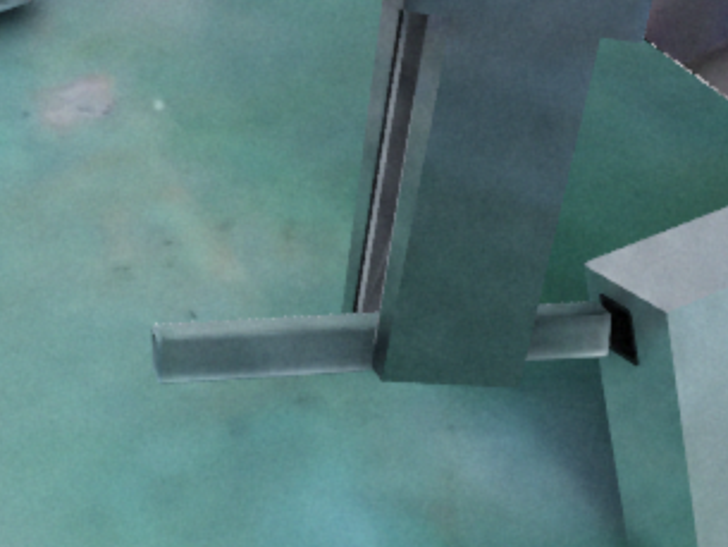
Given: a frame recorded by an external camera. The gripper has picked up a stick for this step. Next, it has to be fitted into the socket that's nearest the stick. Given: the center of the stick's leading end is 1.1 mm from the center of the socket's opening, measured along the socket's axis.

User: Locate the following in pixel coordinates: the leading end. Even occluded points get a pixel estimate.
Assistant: [603, 328]

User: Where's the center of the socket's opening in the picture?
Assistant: [619, 329]

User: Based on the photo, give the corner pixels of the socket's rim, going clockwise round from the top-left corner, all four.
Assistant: [602, 299], [628, 314], [635, 360], [609, 344]

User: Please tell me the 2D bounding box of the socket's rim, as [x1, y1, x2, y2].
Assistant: [602, 299, 635, 360]

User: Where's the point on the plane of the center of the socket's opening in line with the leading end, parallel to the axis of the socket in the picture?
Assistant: [610, 325]

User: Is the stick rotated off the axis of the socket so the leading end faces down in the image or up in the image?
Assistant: Down

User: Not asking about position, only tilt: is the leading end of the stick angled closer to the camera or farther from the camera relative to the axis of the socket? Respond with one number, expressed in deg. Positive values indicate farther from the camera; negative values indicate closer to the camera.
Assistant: -2

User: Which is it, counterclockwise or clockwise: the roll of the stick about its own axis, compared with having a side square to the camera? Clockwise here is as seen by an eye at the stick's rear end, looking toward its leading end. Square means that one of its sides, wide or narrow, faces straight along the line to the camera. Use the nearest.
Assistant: Clockwise

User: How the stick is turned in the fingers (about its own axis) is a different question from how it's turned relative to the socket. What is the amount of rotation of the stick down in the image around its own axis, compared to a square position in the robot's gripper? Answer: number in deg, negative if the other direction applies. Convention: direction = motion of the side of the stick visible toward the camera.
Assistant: -2

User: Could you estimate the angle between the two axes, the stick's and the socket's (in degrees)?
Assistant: 18

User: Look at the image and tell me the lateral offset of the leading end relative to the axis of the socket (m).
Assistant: 0.002
